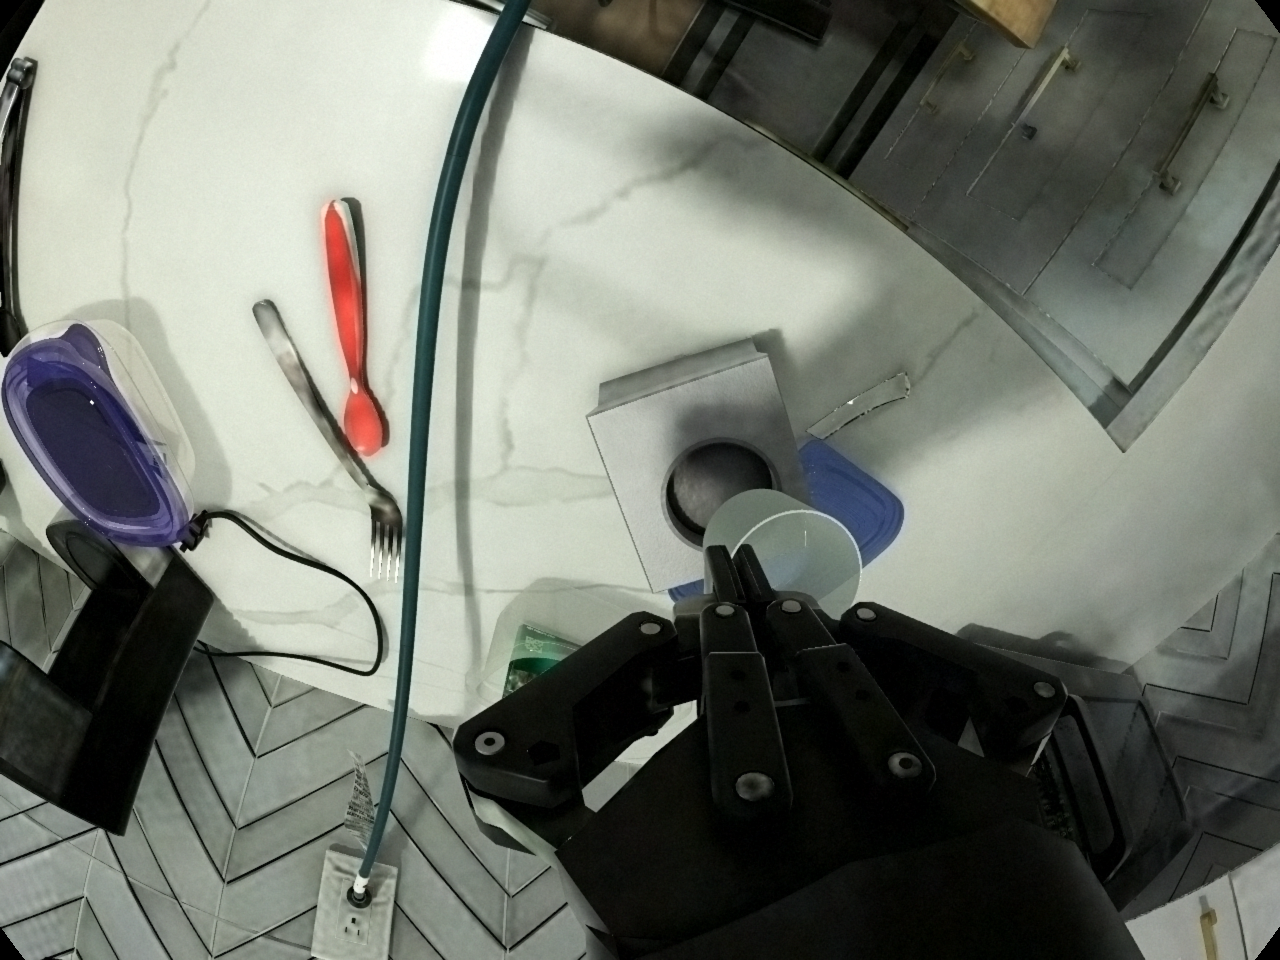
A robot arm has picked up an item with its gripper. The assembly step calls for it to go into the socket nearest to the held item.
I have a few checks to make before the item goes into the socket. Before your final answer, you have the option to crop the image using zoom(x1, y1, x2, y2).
zoom(630, 410, 920, 700)
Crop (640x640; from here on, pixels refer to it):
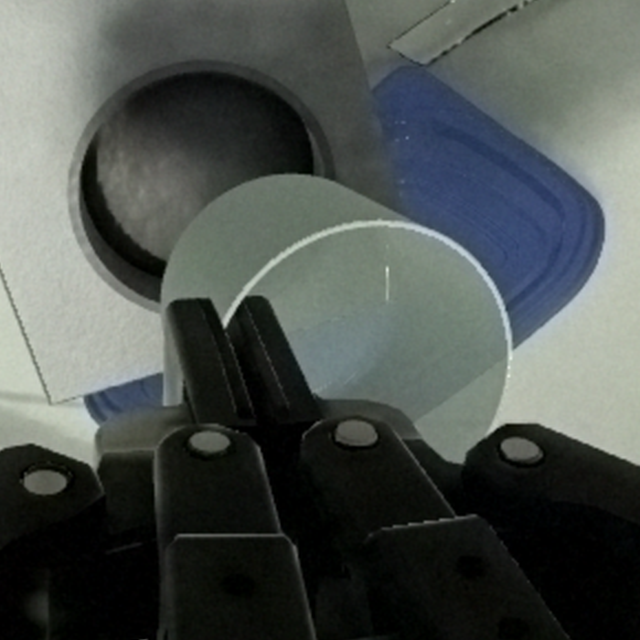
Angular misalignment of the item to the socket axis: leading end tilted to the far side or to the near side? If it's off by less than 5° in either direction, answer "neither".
neither
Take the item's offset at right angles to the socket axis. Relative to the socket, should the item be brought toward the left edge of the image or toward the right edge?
It should be brought toward the left edge.
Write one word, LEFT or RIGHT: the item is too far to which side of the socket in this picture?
RIGHT
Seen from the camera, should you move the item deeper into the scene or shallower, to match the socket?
Shallower
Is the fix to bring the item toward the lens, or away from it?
Toward the lens, 18.2 mm.
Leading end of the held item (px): (280, 294)
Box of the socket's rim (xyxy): [78, 71, 325, 309]
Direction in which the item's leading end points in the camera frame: [-0.05, -0.15, 0.99]
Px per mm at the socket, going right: 5.3
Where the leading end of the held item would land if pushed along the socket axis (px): (271, 268)
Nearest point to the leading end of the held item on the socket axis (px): (208, 217)
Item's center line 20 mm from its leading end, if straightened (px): (295, 339)
